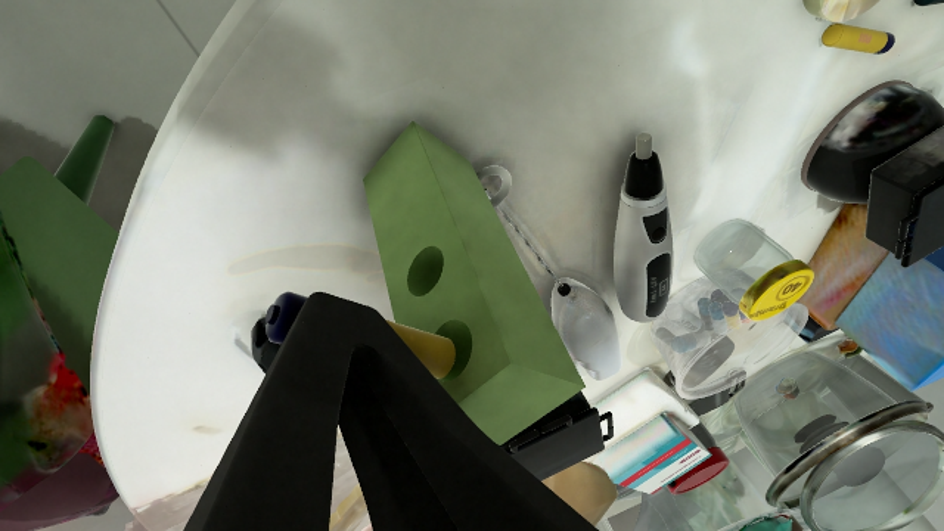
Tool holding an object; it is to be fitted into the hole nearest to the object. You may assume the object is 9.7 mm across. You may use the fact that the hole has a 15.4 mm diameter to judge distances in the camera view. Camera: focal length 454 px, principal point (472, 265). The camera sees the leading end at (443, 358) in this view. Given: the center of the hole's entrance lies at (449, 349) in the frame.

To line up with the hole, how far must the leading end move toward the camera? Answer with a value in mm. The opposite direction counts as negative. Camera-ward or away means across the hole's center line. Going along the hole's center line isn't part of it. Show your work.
Leading end at (443, 358), hole at (449, 349)
Gap along the axis ≈ 2.8 mm
Pushed straight in, it lands at (452, 360)
Its miss has a component of 5.9 px toward the camera
Scale that way ≈ 2.76 px/mm
Offset = 5.9 / 2.76 = 2.1 mm
Answer: -2.1
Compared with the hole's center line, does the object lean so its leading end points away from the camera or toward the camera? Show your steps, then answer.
If it were straight, the object would be seen about 48° from end-on
It's seen about 52° from end-on
Its rear end leans 52 - 48 = 4° away from the camera, so its leading end points toward the camera
Answer: Toward
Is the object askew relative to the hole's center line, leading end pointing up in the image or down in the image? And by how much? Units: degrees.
Up, 1°
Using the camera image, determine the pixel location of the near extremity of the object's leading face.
(456, 362)
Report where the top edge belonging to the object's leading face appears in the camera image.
(449, 338)
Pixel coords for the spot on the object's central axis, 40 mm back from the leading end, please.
(280, 316)
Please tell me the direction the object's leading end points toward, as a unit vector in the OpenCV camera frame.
[0.73, 0.32, 0.60]
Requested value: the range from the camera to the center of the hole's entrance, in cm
11.5 cm
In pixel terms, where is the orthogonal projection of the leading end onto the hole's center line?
(441, 347)
